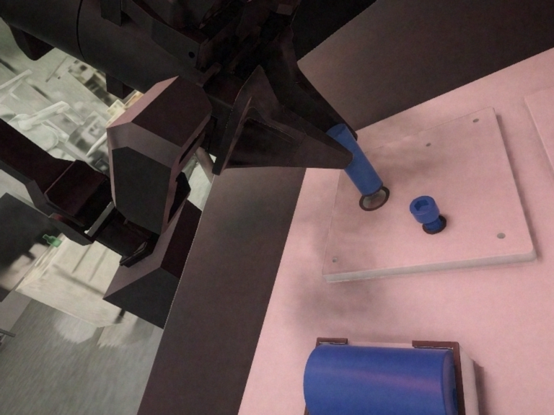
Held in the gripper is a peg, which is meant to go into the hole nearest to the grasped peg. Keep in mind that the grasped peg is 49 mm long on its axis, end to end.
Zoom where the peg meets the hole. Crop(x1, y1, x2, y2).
crop(320, 120, 440, 240)
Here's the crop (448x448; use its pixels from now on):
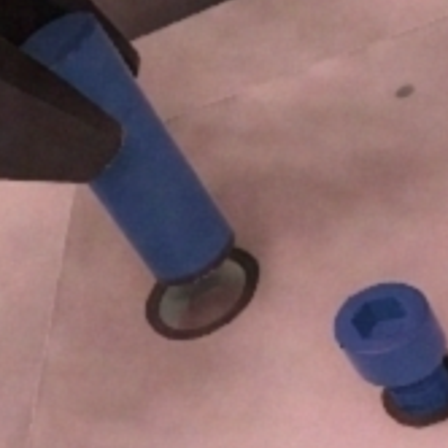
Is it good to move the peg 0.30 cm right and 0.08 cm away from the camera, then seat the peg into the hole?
Not yet. That move goes the wrong way. Tilt the peg's top 4 deg towards the camera, pivoting on its bottom. Shift the peg 0.30 cm left and 0.08 cm away from the camera. Then slide it straight in.
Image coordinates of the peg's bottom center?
(193, 254)
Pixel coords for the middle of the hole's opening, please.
(200, 292)
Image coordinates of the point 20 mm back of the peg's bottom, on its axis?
(139, 174)
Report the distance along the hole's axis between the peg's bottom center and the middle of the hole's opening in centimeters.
0.90 cm
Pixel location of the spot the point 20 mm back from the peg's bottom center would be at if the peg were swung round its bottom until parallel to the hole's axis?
(140, 180)
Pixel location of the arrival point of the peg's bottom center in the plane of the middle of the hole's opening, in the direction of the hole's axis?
(216, 285)
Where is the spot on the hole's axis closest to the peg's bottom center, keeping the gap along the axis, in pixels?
(177, 261)
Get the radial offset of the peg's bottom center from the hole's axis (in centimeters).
0.31
